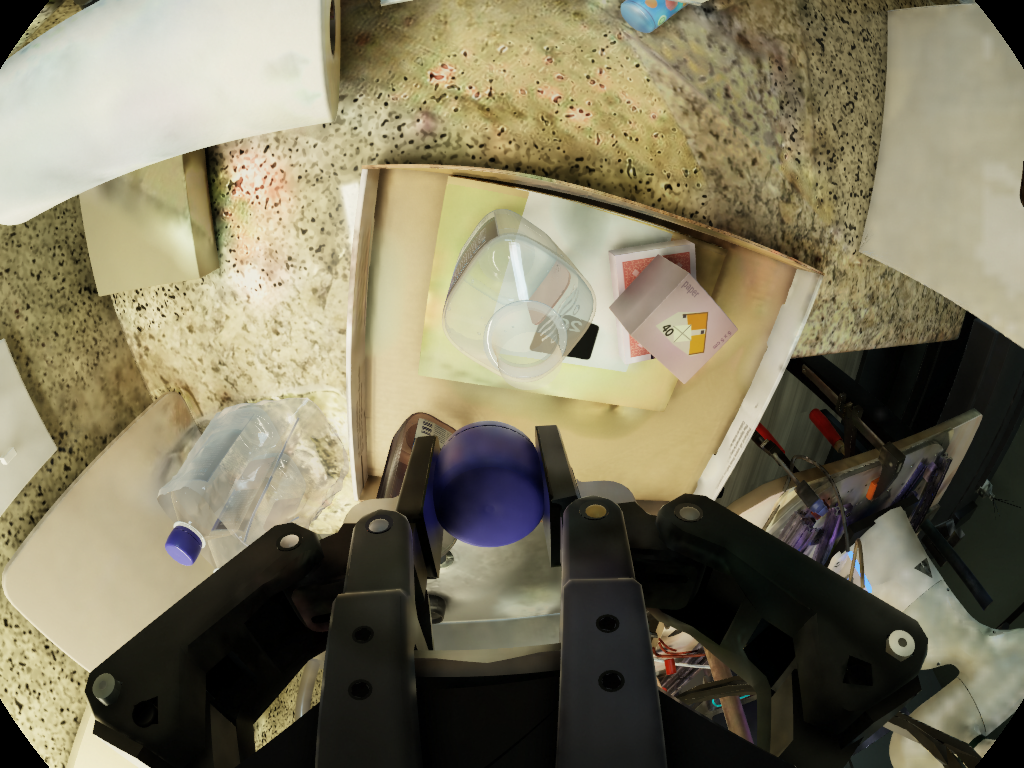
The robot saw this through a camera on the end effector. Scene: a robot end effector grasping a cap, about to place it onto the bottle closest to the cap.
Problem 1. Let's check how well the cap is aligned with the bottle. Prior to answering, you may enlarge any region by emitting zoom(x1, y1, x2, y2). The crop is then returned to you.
zoom(270, 230, 610, 570)
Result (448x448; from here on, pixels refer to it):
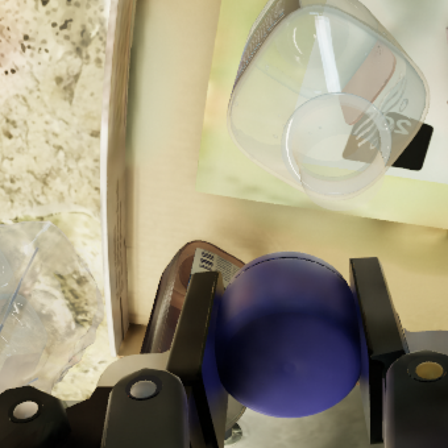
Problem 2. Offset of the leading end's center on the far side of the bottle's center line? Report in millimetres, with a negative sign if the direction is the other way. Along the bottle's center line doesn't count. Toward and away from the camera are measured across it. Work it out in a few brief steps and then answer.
Leading end at (288, 308), bottle at (342, 174)
Gap along the axis ≈ 37.4 mm
Pushed straight on, it lands at (286, 219)
Its miss has a component of 39.5 px further from the camera
Scale that way ≈ 3.19 px/mm
Offset = 39.5 / 3.19 = 12.4 mm
So: 12.4
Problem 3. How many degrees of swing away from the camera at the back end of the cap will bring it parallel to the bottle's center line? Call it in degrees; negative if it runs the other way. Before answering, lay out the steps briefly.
If it were straight, the cap would be seen about 41° from end-on
It's seen about 31° from end-on
Its back end leans 41 - 31 = 10° nearer to the camera, so its leading end points further from the camera
So: 10
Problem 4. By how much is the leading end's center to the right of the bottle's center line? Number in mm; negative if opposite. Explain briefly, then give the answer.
Leading end at (288, 308), bottle at (342, 174)
Gap along the axis ≈ 37.4 mm
Pushed straight on, it lands at (286, 219)
Its miss has a component of 61.2 px to the left
Scale that way ≈ 3.67 px/mm
Offset = 61.2 / 3.67 = 16.7 mm
So: -16.7
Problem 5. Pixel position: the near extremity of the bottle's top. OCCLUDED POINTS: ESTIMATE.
(339, 134)
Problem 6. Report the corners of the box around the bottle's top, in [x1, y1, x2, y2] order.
[300, 135, 384, 210]
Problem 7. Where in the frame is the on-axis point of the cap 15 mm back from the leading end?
(288, 347)
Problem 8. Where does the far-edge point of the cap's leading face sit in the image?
(295, 360)
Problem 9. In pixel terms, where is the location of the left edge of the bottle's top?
(299, 178)
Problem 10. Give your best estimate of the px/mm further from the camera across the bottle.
3.3
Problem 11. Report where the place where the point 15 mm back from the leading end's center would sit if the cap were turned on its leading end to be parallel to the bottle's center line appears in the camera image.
(289, 356)
